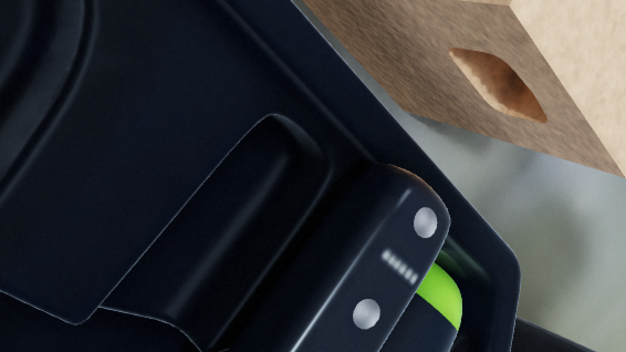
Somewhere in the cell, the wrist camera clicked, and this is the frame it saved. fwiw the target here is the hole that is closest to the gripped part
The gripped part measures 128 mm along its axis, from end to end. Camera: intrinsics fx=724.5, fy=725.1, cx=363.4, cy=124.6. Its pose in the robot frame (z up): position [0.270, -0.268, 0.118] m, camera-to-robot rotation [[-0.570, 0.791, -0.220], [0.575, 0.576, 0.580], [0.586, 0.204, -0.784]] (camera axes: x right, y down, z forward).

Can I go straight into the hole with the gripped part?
No. Shift the gripped part 1.9 mm to the right and 2.5 mm away from the viewer. Then guide it straight in.
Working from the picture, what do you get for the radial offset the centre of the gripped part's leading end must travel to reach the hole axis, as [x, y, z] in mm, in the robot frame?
[0.0, 3.1, -0.5]
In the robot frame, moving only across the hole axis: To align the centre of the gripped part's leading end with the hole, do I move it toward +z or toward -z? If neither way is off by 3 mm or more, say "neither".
neither
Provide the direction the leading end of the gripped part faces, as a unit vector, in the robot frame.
[-1.00, -0.01, -0.01]
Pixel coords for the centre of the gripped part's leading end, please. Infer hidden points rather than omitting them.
(419, 181)
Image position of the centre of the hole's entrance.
(499, 86)
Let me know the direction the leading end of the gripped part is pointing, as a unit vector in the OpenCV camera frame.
[0.56, -0.80, 0.22]
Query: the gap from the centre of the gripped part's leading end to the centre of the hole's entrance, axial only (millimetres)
20.1
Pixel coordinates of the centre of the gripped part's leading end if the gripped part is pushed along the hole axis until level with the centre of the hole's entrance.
(492, 74)
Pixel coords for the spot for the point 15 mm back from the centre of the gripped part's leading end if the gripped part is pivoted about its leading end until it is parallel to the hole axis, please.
(360, 267)
